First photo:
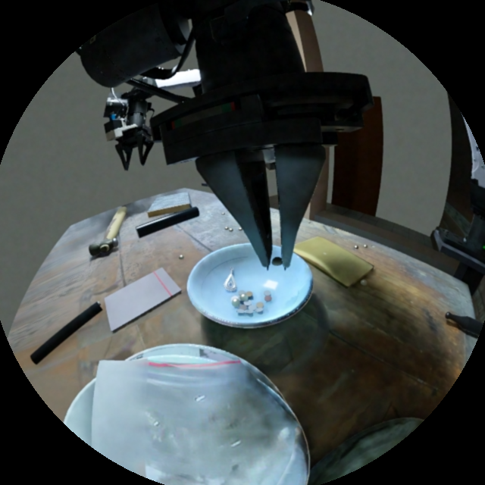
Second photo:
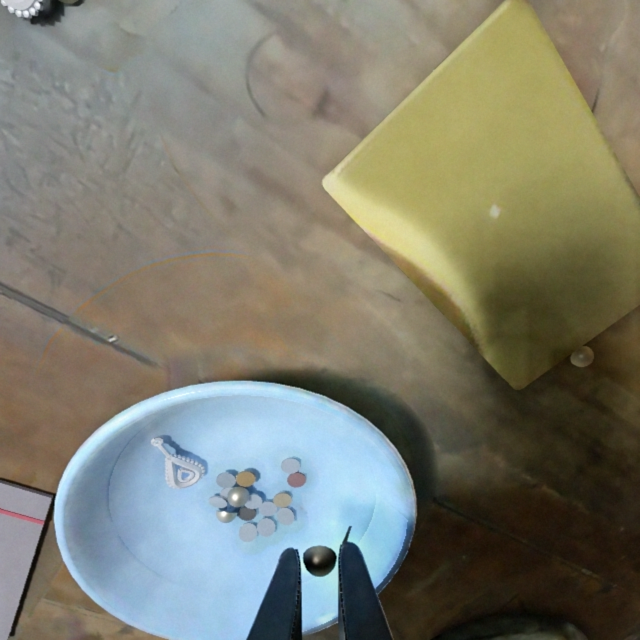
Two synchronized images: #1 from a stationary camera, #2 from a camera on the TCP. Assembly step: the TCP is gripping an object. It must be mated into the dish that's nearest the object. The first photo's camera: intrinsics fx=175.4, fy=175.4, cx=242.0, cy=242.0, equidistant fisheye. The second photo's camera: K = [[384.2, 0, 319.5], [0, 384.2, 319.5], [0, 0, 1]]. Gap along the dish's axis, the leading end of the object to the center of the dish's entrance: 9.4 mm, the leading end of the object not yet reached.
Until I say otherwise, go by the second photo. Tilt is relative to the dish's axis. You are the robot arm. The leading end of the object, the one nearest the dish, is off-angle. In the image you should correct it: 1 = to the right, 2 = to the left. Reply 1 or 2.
2

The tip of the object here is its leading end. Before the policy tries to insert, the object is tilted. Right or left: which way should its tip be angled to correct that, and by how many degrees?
Left, 5.3 degrees

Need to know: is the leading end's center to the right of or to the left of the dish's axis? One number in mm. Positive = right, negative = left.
19

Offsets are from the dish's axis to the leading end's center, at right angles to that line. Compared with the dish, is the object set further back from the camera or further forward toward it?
Further forward

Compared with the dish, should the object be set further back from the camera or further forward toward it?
Further back
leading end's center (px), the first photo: (277, 262)
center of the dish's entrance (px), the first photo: (249, 273)
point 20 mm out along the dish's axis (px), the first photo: (248, 249)
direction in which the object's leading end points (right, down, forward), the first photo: [0.16, 0.87, 0.47]
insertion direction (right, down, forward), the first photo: [0.06, 0.88, 0.47]
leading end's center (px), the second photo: (319, 557)
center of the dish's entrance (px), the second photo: (243, 538)
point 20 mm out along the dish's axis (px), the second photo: (234, 624)
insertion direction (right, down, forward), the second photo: [-0.08, -0.37, 0.93]
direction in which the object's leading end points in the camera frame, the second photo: [0.01, -0.40, 0.92]
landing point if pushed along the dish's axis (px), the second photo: (316, 522)
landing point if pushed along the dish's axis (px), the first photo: (276, 273)

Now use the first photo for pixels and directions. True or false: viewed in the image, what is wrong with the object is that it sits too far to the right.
True

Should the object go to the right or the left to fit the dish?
It should go to the left.
